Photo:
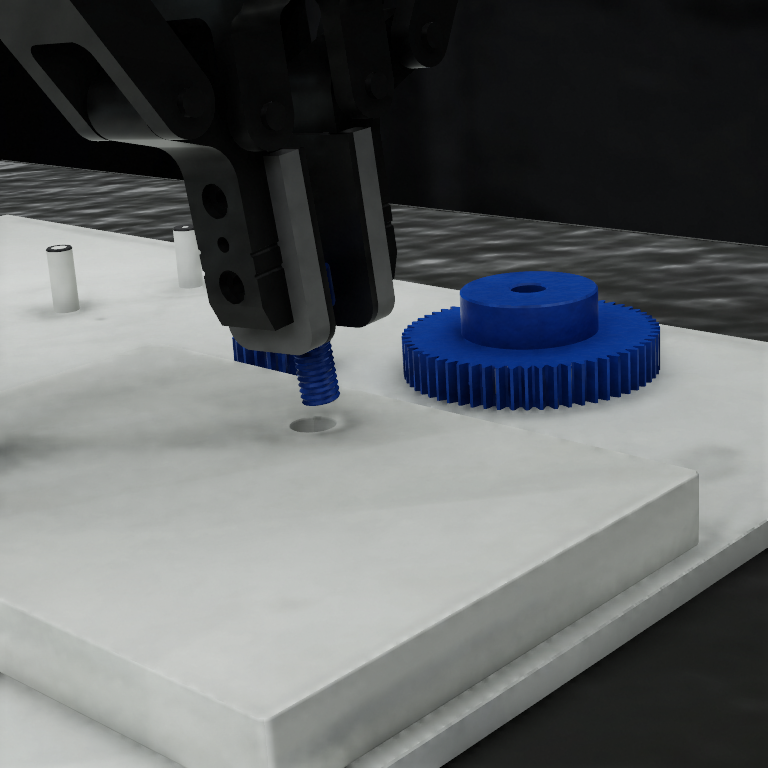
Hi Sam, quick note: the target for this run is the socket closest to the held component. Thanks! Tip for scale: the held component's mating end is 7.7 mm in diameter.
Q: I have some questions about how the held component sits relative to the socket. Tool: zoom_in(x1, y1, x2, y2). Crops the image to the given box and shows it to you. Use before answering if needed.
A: zoom_in(250, 320, 380, 450)
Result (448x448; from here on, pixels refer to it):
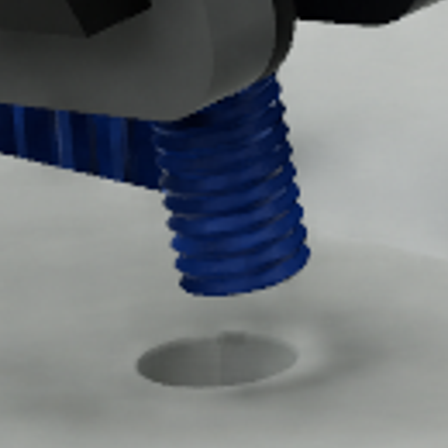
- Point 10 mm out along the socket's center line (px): (204, 189)
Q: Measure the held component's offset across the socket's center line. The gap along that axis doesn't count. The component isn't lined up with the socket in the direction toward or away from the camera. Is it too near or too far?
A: Too far
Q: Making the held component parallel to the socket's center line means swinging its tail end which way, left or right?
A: Right
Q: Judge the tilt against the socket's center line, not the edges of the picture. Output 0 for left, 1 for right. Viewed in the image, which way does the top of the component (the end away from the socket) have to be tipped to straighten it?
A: 1
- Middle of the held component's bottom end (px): (244, 271)
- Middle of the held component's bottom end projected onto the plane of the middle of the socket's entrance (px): (250, 342)
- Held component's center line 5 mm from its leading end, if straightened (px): (238, 187)
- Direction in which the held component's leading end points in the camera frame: [0.15, 0.93, 0.33]
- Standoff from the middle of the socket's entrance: 4.3 mm
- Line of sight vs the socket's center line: 71 degrees
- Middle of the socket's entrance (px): (217, 357)
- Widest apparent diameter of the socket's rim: 157 px
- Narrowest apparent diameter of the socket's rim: 52 px
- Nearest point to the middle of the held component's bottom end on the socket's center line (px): (211, 285)
